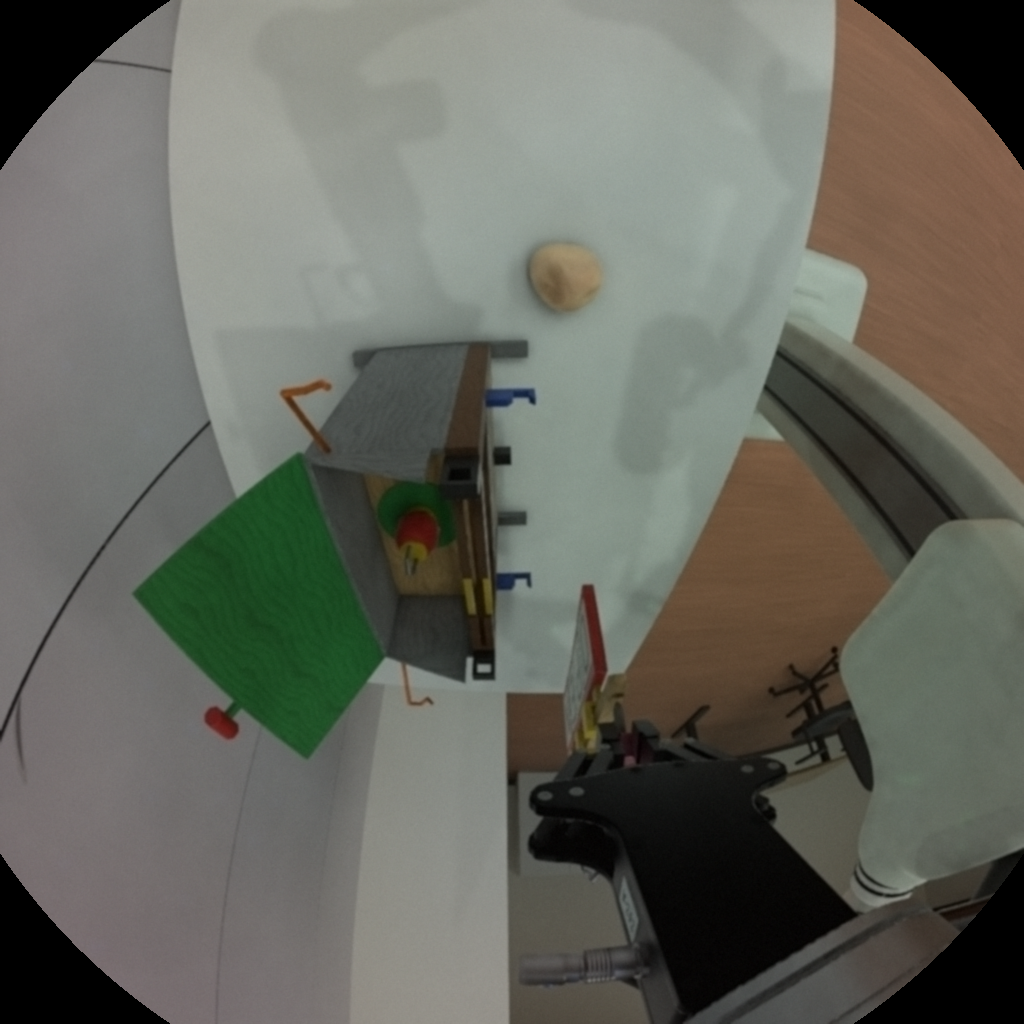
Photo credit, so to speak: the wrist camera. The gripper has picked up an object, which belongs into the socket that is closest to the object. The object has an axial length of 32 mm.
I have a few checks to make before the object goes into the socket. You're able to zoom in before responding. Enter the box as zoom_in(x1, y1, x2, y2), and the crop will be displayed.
zoom_in(570, 680, 670, 780)
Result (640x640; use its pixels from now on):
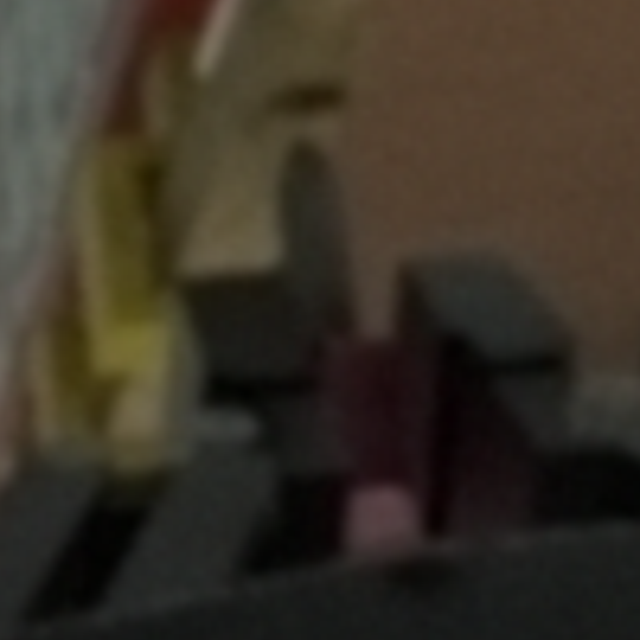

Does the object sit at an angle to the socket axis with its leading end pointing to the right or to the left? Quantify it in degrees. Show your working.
Leading end at (302, 140)
20 mm back along its center line: (330, 376)
If it were straight, that would be at (337, 376)
The difference has a component of 6.8 px to the left
At about 13.54 px/mm, that's 6.8 / 13.54 = 0.5 mm
Its back end leans asin(0.5 / 20) = 1° that way, so its leading end points to the right
Answer: 1° right

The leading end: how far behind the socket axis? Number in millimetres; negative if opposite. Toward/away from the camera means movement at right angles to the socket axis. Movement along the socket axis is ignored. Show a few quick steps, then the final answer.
Leading end at (302, 140), socket at (301, 100)
Gap along the axis ≈ 2.5 mm
Pushed straight in, it lands at (297, 112)
Its miss has a component of 11.2 px away from the viewer
Scale that way ≈ 4.87 px/mm
Offset = 11.2 / 4.87 = 2.3 mm
Answer: 2.3

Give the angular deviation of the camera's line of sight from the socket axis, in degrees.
67

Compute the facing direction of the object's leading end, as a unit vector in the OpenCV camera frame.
[0.02, -0.65, 0.76]
